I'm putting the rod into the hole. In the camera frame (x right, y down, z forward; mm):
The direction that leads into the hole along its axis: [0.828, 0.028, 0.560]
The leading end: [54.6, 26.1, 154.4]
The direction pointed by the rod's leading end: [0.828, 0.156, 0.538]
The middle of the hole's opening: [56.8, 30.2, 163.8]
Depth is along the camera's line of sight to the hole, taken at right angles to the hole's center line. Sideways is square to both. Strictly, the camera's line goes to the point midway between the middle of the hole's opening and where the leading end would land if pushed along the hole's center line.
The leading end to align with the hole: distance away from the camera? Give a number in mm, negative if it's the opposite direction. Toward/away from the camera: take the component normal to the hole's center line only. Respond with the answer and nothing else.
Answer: 7.3

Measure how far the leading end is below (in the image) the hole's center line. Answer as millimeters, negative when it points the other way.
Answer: -2.2

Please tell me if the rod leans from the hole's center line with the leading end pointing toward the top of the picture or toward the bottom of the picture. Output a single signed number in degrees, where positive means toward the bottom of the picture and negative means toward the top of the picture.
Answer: 7
